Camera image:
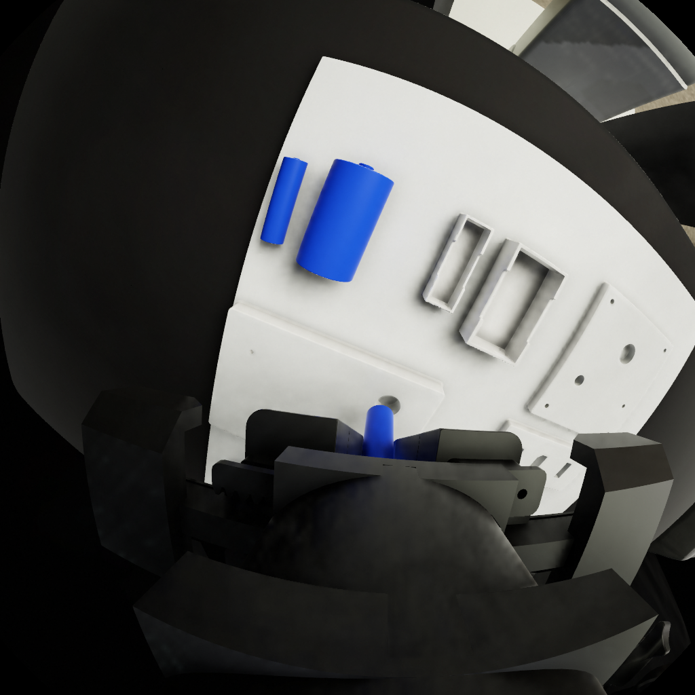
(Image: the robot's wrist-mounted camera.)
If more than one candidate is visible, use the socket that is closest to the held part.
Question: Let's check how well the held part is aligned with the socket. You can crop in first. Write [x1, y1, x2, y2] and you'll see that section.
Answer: [300, 340, 460, 500]
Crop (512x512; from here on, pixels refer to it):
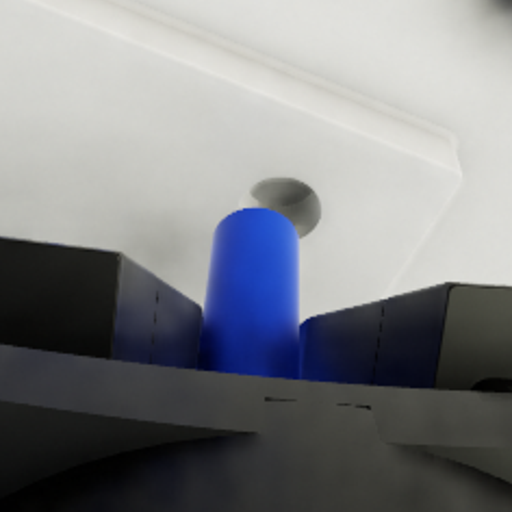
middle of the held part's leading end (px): (255, 242)
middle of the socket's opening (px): (280, 211)
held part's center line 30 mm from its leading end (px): (248, 348)
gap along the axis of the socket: 0.022 m
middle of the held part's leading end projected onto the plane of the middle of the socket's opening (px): (257, 176)
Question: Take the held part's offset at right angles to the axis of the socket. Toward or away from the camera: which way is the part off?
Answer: Toward the camera
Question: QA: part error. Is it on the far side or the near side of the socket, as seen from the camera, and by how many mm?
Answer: Near side, 9 mm
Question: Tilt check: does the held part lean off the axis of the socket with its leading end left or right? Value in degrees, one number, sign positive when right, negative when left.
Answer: +1
